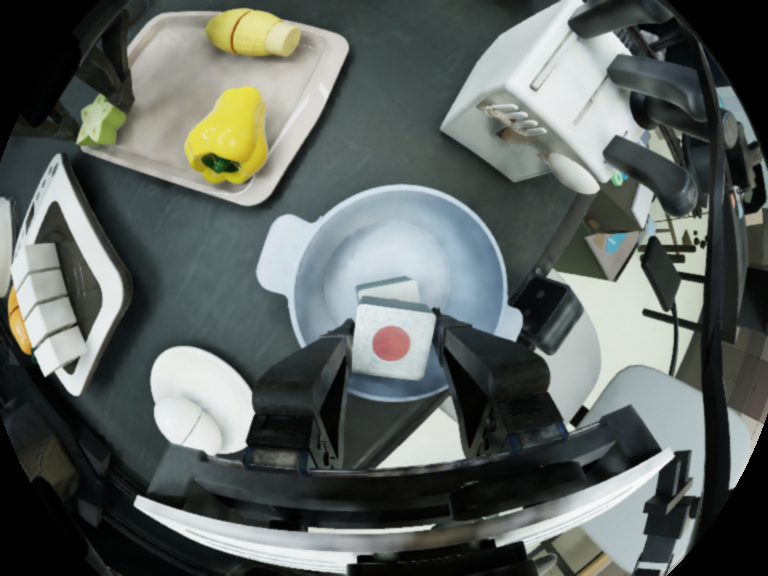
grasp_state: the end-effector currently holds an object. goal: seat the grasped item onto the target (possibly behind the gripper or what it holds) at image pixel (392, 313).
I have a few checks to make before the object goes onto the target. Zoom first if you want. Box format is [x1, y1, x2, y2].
[310, 210, 470, 370]
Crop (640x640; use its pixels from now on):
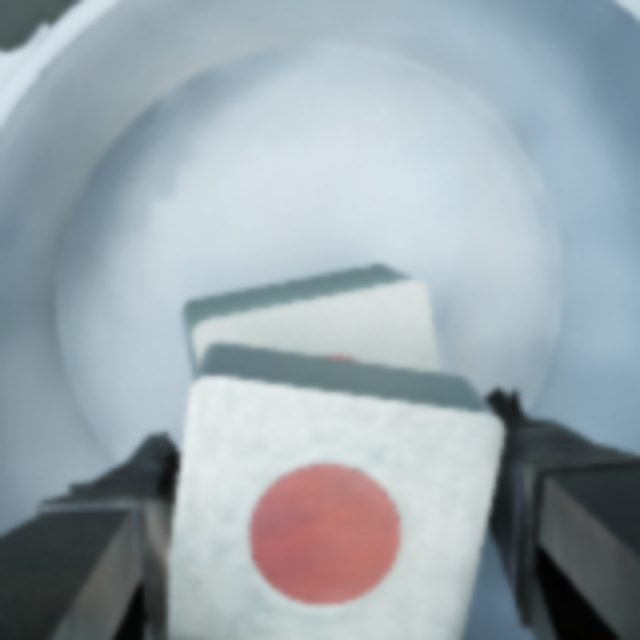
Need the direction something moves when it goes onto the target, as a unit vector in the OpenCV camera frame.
[-0.17, -0.16, 0.97]
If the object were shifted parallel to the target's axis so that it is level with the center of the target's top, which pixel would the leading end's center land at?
x=299, y=449
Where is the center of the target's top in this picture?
x=329, y=414
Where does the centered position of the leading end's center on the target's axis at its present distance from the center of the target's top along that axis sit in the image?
x=354, y=444
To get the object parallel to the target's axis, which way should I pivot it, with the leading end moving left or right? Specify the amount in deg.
left, 9°
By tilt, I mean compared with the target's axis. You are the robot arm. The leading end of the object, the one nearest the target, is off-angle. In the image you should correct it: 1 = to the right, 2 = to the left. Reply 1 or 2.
2
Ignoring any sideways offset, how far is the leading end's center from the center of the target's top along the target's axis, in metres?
0.0169 m
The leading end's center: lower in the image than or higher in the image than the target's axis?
lower
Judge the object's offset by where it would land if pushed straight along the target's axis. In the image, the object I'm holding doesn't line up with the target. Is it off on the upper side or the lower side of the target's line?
lower
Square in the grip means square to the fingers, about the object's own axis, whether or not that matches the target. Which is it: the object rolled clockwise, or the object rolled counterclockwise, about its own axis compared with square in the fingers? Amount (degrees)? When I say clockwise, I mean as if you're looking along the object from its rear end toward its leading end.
clockwise, 12°
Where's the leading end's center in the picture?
x=321, y=482
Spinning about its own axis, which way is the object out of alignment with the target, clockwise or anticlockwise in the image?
It's out clockwise.
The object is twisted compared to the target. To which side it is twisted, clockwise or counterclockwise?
Clockwise
